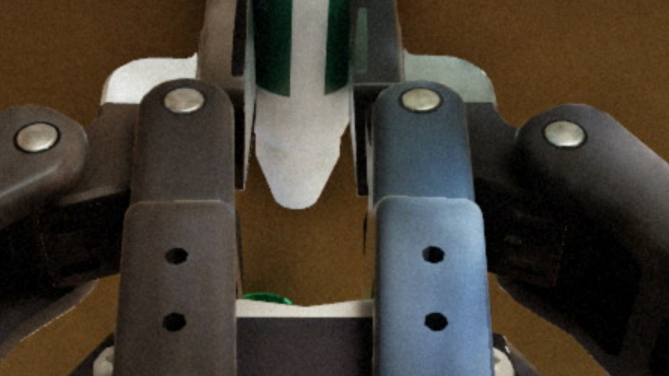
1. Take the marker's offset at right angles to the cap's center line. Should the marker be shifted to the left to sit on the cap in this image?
Yes
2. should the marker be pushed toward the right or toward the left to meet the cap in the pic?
toward the left
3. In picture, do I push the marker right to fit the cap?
No
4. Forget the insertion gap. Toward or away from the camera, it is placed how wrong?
Too far away from the camera
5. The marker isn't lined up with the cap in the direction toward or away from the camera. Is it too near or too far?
Too far
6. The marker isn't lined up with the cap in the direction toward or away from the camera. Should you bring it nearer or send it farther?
Nearer
